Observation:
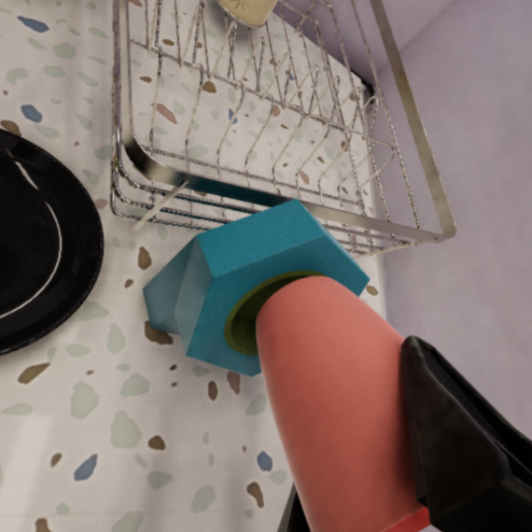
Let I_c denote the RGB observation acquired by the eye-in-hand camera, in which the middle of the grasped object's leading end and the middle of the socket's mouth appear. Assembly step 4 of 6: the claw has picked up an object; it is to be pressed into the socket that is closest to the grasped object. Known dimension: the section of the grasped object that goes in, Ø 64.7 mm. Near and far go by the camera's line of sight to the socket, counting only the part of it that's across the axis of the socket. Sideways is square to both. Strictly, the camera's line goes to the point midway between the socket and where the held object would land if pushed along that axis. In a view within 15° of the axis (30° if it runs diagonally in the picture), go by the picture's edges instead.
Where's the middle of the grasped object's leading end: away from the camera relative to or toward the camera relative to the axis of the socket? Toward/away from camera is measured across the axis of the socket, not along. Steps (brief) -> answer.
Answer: Leading end at (299, 310), socket at (282, 316)
Gap along the axis ≈ 12.3 mm
Pushed straight in, it lands at (289, 294)
Its miss has a component of 15.5 px toward the camera
Scale that way ≈ 1.01 px/mm
Offset = 15.5 / 1.01 = 15.3 mm
Answer: Toward
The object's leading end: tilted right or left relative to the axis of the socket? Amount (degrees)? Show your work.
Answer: Leading end at (299, 310)
50 mm back along its center line: (344, 387)
If it were straight, that would be at (345, 387)
The difference has a component of 0.3 px left
At about 2.17 px/mm, that's 0.3 / 2.17 = 0.1 mm
Its rear end leans asin(0.1 / 50) = 0° that way
Answer: 0°
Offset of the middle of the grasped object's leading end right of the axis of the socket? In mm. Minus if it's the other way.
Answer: +10.1
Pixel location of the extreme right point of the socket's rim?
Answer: (329, 289)
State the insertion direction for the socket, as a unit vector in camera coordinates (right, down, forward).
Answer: [-0.37, -0.64, 0.67]
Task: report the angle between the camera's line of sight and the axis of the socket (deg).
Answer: 55
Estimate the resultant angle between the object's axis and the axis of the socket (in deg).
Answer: 0
